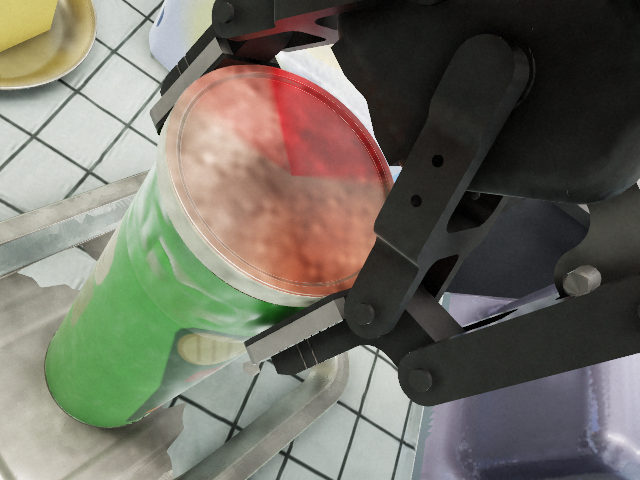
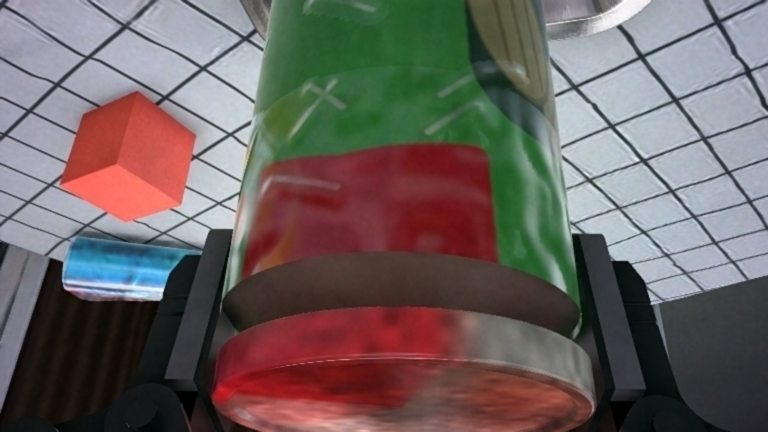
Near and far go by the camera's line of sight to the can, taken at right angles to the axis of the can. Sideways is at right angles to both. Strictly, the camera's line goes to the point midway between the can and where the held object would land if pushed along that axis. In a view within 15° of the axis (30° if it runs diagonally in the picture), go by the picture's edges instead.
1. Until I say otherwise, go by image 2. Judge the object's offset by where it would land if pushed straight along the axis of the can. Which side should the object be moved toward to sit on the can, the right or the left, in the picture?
left
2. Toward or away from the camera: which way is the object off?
Away from the camera
